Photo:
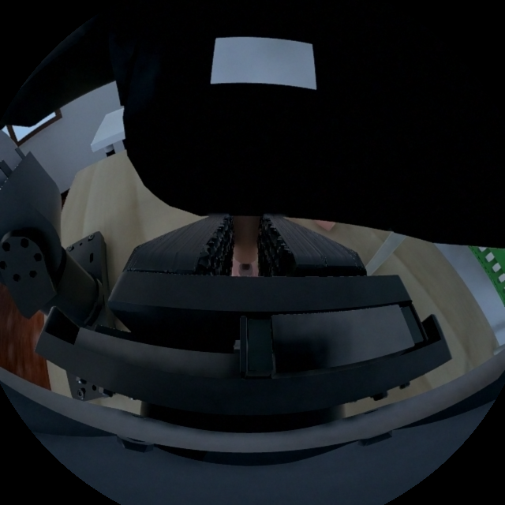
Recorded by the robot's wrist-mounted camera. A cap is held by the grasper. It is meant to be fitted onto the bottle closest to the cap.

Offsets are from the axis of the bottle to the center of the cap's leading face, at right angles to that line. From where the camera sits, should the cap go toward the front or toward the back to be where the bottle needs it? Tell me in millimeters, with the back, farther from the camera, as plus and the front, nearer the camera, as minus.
+2.4 mm
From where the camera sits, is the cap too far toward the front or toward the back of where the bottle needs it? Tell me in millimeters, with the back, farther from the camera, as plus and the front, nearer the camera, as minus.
-2.4 mm
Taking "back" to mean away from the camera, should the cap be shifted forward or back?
back
